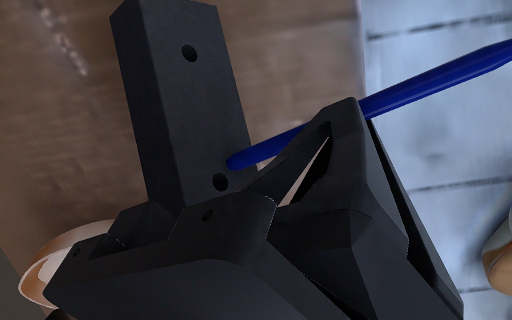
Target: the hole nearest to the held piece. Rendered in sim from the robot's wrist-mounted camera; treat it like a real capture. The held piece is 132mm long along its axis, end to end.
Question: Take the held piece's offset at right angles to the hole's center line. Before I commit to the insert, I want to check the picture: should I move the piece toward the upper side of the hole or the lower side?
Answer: Move it toward the lower side in the picture.
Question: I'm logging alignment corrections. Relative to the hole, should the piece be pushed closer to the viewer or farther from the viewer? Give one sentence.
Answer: It should be pushed closer to the viewer.
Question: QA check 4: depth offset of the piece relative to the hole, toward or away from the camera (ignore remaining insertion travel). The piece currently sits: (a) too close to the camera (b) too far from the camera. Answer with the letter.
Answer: b
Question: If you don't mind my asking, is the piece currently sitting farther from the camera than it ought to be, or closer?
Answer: farther
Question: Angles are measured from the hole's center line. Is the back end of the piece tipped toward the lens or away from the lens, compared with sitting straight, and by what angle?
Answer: Away from the lens, 7°
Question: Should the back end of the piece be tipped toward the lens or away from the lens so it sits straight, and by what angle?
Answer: Toward the lens, 7°
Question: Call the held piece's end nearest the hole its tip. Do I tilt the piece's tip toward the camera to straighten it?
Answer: No.
